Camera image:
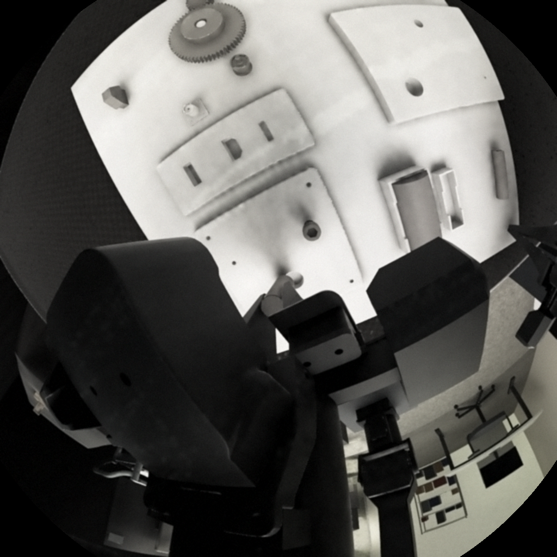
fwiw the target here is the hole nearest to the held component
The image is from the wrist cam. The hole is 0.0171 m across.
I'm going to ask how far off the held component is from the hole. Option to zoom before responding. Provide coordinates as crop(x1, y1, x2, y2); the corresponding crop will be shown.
crop(240, 250, 340, 350)
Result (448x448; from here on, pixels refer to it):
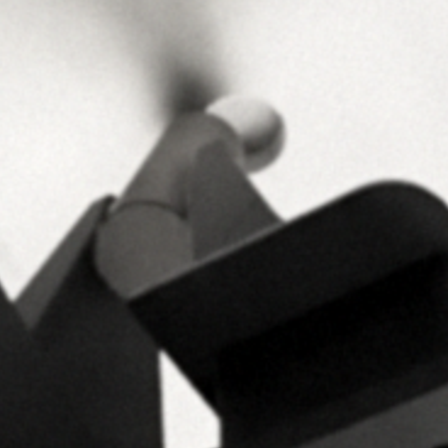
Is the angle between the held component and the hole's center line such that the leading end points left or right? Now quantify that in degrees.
8° right
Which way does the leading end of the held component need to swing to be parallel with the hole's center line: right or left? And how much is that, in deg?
8° left
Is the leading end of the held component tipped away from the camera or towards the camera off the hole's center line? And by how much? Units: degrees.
13° away
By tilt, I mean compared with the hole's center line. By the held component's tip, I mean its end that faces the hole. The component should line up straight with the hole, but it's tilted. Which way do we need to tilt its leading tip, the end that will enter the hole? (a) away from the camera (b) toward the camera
b
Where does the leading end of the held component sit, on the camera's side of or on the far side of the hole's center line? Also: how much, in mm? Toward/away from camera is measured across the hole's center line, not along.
0.4 mm to the camera's side
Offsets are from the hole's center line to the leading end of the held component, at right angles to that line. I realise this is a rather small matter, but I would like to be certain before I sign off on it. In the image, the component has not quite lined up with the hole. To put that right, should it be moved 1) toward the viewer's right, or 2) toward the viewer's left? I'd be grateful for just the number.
1
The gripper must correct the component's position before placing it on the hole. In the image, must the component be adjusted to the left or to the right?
To the right
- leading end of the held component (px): (201, 153)
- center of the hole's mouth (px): (241, 136)
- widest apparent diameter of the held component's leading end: 87 px
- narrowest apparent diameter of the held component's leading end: 82 px
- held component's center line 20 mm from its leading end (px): (182, 188)
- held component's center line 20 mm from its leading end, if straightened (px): (200, 211)
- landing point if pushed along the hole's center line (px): (201, 135)
